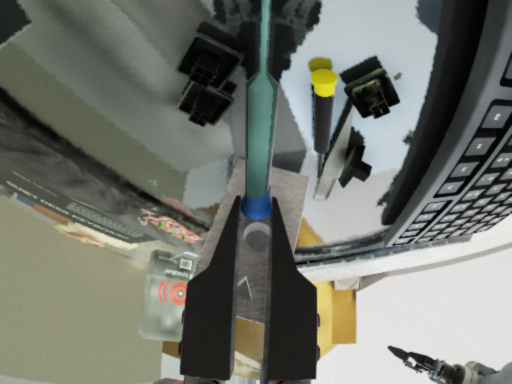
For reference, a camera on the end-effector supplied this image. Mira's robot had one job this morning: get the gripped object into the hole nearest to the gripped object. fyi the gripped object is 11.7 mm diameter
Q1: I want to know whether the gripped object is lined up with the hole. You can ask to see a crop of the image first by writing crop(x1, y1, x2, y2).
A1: crop(180, 70, 380, 270)
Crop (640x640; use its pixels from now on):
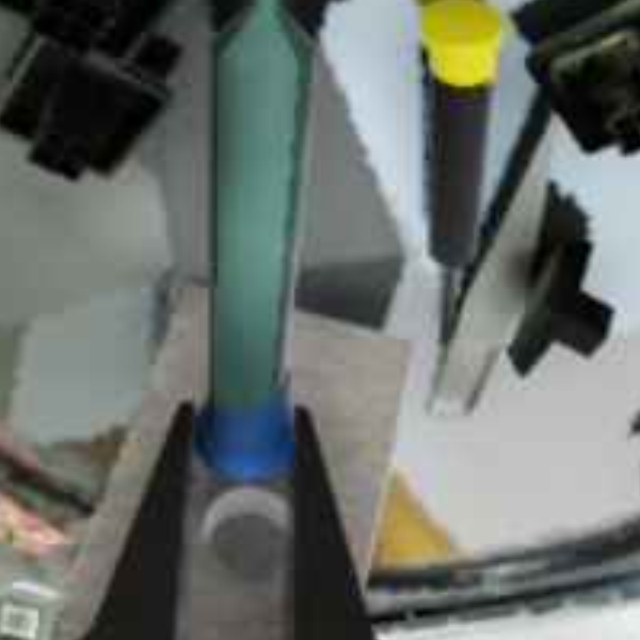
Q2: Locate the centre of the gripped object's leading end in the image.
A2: (244, 442)
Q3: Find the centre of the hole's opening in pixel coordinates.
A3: (249, 530)
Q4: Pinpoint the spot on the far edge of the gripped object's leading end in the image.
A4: (249, 404)
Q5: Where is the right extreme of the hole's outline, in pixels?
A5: (296, 535)
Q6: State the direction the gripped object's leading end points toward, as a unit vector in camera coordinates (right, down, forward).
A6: [-0.03, 0.67, 0.74]
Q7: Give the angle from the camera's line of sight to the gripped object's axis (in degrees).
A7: 38.1°
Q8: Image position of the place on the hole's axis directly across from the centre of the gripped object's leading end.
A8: (256, 480)
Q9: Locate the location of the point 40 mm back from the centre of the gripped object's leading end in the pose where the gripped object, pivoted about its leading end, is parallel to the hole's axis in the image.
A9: (264, 202)
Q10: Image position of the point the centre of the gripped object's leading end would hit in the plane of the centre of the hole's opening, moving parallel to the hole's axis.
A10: (240, 498)
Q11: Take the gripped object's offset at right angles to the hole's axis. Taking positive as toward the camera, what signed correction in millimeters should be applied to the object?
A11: +4 mm
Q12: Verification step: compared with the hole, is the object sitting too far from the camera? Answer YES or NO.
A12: YES
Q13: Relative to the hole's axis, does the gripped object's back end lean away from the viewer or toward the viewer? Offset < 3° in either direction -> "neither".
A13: away
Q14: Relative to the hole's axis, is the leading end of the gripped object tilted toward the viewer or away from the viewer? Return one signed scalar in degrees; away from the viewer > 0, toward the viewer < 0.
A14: -13.9
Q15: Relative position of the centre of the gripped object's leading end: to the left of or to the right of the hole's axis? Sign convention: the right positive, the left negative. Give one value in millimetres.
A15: -2
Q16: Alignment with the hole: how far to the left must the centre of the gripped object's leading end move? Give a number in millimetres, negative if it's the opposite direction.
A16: -2
